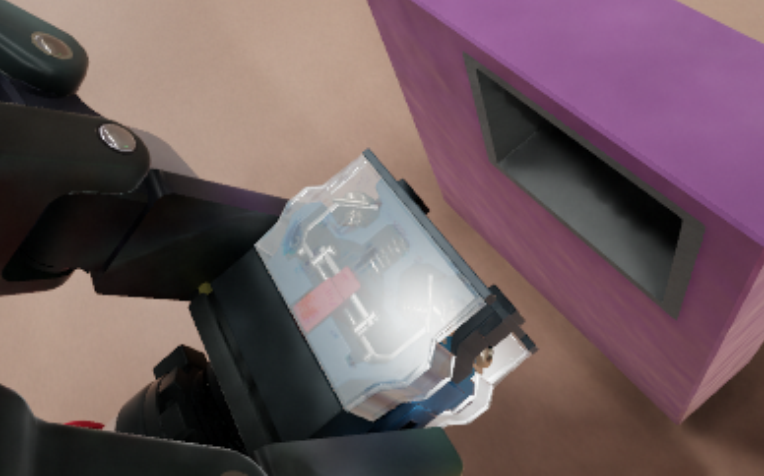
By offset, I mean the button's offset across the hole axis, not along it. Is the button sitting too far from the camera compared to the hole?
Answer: Yes
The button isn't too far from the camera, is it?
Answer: Yes, it is.
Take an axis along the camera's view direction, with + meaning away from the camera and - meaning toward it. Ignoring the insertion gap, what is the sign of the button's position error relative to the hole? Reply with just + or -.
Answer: +
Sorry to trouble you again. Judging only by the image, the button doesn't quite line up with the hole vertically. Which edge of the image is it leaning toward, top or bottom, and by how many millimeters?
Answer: Top, 3.9 mm
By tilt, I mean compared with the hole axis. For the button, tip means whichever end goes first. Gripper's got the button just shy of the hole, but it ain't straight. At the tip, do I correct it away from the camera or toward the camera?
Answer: Away
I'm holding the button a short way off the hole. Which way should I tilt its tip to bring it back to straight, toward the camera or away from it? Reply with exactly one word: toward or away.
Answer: away
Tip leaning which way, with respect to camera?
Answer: Toward the camera.
